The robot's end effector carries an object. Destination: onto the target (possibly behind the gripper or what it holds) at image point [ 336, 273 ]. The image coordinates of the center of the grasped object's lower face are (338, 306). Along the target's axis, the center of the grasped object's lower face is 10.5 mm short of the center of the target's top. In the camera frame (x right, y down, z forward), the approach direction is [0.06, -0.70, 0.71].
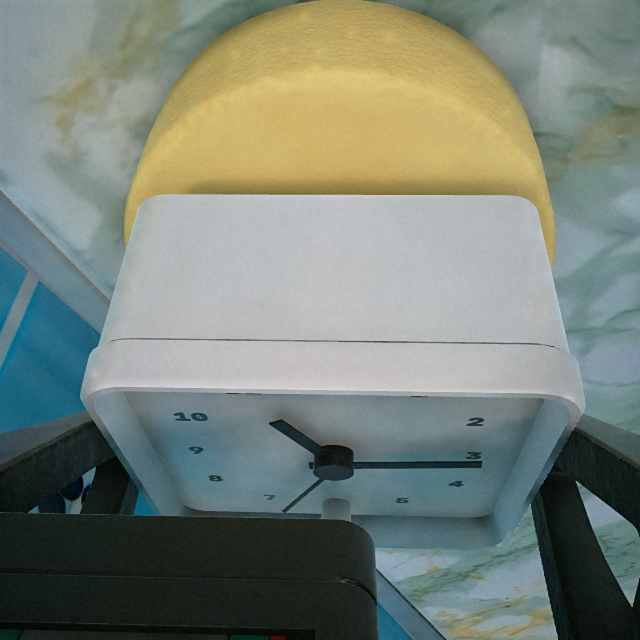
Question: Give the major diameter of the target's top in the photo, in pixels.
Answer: 429 px

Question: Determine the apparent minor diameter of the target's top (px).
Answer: 328 px

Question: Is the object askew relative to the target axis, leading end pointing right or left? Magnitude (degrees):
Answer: Left, 1°

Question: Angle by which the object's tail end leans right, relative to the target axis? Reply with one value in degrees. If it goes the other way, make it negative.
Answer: +1

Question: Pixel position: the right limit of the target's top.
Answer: (548, 285)

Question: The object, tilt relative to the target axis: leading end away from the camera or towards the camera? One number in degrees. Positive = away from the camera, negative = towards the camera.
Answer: -12

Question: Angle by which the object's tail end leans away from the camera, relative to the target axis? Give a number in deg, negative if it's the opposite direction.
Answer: +12

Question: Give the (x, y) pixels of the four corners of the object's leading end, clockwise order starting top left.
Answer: (131, 188), (544, 189), (483, 389), (200, 384)

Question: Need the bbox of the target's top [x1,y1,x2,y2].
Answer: [123, 75, 552, 406]

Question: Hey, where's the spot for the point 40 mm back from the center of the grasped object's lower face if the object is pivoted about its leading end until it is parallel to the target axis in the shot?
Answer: (329, 451)

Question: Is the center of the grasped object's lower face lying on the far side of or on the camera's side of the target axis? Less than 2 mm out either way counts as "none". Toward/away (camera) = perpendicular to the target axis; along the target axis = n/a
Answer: none

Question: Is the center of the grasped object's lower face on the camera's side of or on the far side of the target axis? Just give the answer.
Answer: Far side

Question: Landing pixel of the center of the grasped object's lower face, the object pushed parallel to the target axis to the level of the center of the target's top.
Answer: (339, 276)
